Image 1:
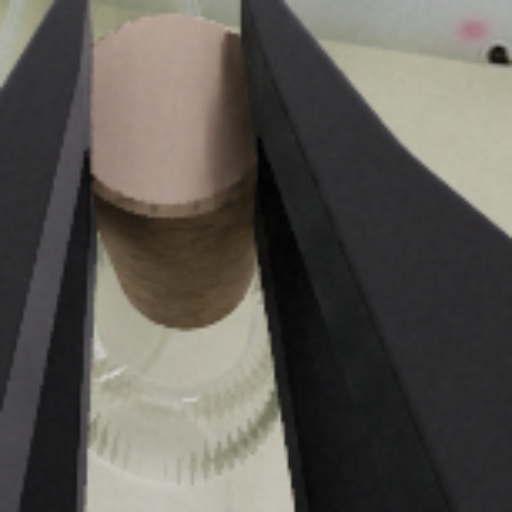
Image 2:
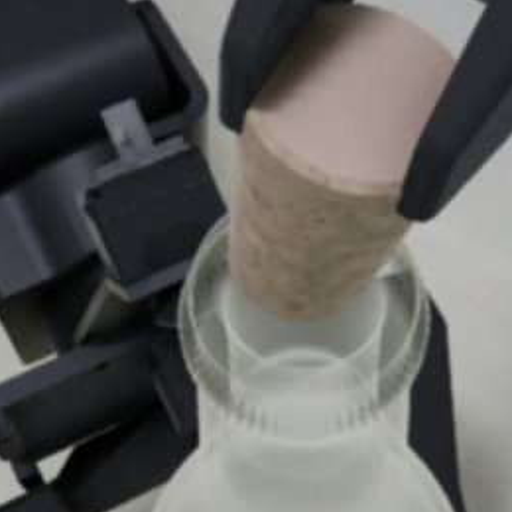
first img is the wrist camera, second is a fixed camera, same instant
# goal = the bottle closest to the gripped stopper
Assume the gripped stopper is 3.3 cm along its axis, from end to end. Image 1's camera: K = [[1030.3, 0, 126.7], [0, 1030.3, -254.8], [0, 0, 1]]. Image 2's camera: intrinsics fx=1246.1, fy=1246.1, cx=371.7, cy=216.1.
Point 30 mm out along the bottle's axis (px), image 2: x=305, y=148
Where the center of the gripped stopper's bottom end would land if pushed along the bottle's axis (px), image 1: x=181, y=285
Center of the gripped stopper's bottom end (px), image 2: x=298, y=261
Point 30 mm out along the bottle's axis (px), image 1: x=199, y=128
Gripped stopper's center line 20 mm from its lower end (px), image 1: x=176, y=172
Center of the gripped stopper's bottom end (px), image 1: x=185, y=259
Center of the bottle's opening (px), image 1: x=176, y=289

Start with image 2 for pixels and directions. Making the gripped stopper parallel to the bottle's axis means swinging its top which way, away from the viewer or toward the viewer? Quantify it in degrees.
2.5° toward

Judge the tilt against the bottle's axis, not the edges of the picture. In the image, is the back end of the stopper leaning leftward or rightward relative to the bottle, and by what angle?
Rightward, 10.5°

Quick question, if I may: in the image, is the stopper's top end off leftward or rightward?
It is off 10.5° rightward.
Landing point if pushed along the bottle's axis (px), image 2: x=298, y=282

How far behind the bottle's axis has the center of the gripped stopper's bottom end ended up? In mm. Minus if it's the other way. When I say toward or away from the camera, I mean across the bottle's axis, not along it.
0
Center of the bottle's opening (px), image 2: x=304, y=281

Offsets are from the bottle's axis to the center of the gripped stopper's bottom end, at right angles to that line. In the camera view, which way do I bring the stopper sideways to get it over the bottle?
To the right

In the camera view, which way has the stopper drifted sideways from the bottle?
To the left
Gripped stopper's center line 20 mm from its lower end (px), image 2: x=333, y=166
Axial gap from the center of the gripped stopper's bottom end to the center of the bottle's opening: 6 mm

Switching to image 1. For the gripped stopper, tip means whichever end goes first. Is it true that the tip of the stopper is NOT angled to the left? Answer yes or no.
yes
